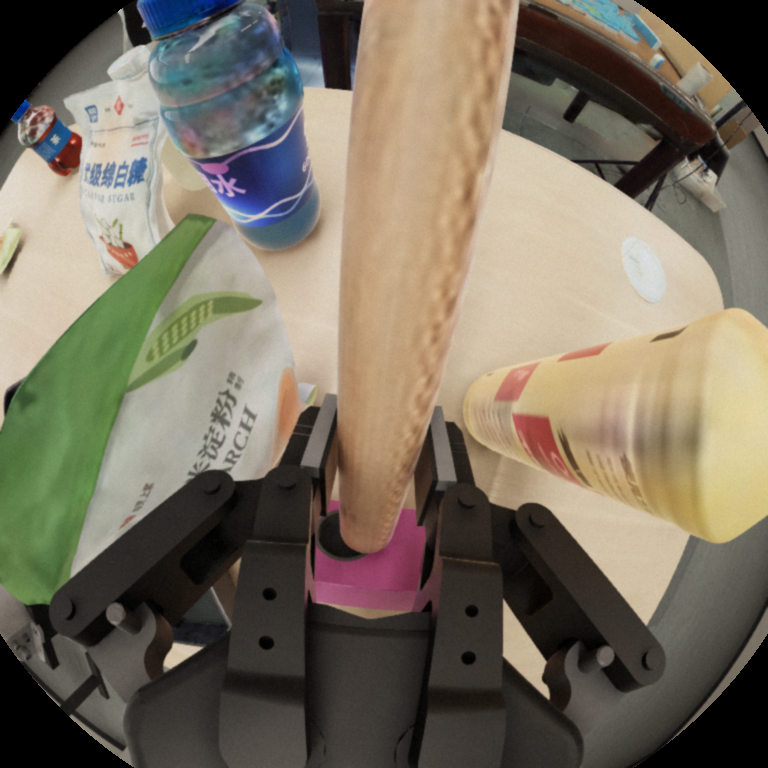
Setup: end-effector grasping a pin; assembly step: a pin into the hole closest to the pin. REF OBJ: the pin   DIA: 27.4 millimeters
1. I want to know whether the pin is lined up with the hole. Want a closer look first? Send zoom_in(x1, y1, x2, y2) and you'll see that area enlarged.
zoom_in(240, 310, 480, 550)
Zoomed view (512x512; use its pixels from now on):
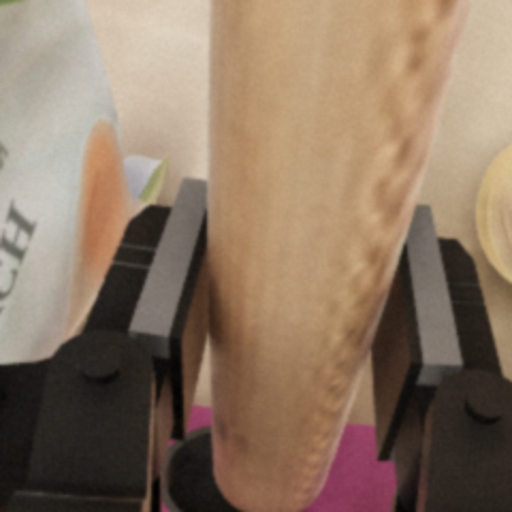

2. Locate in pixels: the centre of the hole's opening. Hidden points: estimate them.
(224, 478)

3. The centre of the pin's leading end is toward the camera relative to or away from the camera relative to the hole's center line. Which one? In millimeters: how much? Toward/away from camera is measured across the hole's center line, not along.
Away, 1.1 mm

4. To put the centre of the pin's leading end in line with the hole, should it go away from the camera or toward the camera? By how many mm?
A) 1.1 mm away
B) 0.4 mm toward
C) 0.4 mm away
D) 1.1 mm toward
D

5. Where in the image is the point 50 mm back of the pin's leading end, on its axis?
(285, 367)

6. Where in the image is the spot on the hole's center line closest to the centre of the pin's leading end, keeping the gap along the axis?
(224, 467)

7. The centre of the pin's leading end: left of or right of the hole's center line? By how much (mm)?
Right, 10.9 mm

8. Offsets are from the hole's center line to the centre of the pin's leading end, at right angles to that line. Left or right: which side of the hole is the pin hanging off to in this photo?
right

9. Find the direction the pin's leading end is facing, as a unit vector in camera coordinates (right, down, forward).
[-0.10, 0.75, 0.66]

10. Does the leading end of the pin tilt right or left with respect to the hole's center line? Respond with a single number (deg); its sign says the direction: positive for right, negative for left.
1

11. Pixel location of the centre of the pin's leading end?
(269, 468)

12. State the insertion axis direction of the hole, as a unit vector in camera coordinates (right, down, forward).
[-0.12, 0.85, 0.52]

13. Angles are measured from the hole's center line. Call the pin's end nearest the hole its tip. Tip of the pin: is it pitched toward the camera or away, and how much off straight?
Away, 10°

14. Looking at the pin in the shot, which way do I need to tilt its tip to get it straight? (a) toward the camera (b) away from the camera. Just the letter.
a

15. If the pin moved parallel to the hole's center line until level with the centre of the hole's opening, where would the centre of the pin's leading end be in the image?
(268, 479)
